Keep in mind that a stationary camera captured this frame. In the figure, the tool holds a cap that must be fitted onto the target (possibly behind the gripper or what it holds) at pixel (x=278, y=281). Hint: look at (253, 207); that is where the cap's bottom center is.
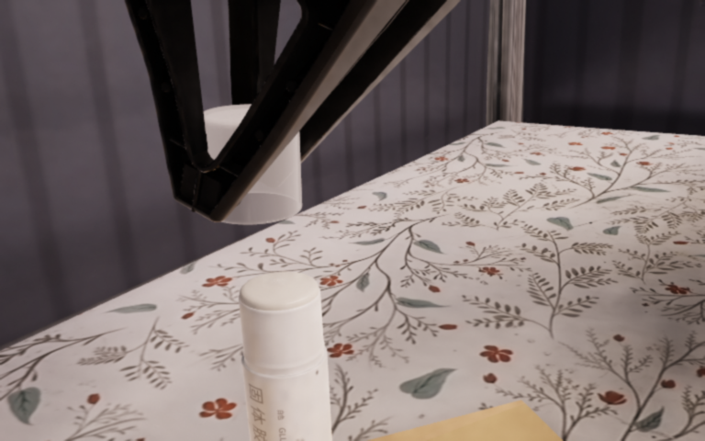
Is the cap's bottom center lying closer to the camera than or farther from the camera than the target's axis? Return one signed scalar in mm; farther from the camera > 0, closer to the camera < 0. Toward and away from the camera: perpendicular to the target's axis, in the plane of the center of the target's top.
-4
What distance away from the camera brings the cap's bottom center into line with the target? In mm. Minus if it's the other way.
4
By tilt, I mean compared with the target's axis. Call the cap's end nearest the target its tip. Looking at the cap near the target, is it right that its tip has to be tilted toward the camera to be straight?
Yes
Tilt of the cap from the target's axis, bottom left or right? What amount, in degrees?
2.6 degrees left
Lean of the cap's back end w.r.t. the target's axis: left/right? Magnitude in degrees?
2.6 degrees right
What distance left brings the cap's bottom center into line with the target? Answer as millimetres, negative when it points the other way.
-5
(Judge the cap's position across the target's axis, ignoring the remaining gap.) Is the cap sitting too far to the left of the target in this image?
Yes
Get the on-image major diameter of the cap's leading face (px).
99
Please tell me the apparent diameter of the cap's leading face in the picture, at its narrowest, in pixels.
32
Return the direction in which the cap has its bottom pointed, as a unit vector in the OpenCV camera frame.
[-0.01, 0.94, 0.35]
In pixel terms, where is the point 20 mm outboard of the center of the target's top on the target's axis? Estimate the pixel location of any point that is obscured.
(273, 214)
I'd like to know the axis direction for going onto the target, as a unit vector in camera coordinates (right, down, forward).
[0.04, 0.94, 0.33]
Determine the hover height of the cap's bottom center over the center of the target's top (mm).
24
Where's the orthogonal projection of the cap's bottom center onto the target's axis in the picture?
(271, 201)
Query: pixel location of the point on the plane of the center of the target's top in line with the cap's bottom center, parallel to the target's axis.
(260, 288)
